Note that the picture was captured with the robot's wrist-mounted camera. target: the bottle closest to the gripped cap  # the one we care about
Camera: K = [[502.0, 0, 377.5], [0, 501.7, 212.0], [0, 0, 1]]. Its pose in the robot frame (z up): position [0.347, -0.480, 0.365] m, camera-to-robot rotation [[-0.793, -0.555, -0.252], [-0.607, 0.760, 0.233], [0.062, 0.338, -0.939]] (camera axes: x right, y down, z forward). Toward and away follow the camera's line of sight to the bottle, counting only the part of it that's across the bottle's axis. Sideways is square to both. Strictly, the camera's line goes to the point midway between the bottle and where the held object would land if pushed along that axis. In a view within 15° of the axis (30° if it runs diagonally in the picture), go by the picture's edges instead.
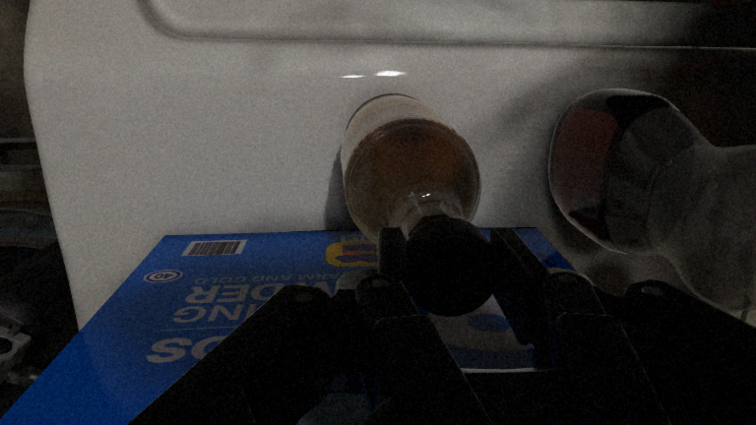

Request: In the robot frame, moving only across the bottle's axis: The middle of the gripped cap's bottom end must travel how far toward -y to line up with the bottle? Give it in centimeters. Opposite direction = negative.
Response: -0.13
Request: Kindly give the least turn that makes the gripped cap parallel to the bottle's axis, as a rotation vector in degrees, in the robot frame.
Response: [-1, -1, 0]
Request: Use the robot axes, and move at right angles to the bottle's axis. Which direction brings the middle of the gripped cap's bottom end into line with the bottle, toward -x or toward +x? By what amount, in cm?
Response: -x, 0.18 cm
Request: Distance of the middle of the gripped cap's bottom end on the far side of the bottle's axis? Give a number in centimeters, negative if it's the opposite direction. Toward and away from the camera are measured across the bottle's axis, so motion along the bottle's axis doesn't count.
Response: -0.22
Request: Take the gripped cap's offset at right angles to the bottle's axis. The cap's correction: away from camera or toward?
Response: Away from the camera.
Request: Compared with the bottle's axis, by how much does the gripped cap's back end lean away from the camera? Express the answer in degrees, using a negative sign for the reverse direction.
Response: -2
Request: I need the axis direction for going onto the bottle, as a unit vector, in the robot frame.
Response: [0.00, 0.00, -1.00]
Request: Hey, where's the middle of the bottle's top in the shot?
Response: (436, 240)
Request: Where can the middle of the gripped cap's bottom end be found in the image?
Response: (445, 259)
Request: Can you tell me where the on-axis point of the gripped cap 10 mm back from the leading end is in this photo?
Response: (451, 272)
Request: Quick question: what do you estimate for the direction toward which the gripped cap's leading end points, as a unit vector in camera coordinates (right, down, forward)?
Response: [-0.05, -0.32, 0.95]
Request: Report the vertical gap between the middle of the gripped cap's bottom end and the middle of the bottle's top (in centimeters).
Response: 2.14 cm
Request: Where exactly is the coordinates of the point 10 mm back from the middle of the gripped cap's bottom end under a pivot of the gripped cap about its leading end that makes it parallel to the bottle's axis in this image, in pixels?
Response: (451, 273)
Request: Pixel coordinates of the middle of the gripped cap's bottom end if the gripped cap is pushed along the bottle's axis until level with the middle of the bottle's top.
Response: (435, 235)
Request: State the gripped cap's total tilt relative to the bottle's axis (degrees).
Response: 2 degrees
